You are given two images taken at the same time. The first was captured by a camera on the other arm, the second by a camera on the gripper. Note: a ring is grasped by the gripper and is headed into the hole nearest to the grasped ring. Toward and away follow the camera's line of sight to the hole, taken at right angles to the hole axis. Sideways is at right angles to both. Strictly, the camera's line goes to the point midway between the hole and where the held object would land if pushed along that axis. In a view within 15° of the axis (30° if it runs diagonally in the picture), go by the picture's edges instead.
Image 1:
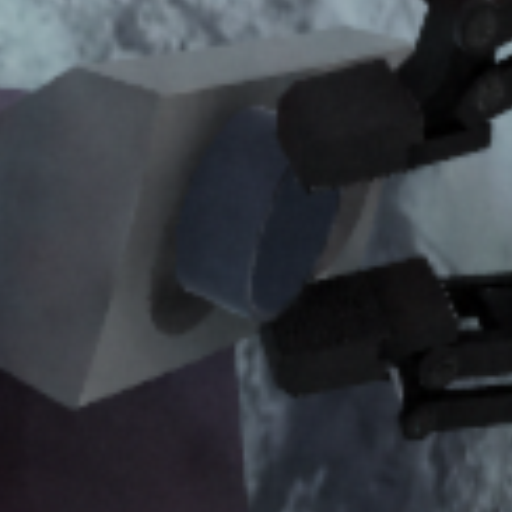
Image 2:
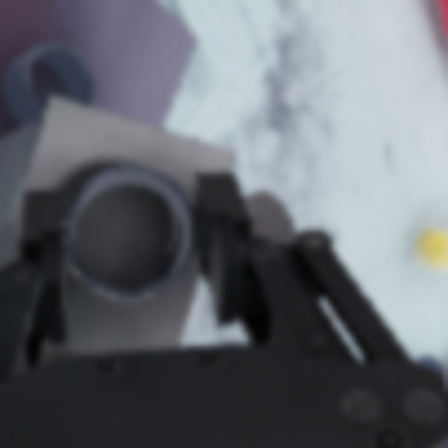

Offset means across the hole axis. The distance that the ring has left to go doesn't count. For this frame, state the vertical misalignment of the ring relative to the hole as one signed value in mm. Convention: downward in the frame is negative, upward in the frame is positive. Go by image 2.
-3.9 mm
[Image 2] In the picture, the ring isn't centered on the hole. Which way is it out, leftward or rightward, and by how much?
Rightward, 4.6 mm
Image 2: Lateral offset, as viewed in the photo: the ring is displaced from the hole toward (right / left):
Right
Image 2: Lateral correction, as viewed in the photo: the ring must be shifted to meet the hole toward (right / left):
Left
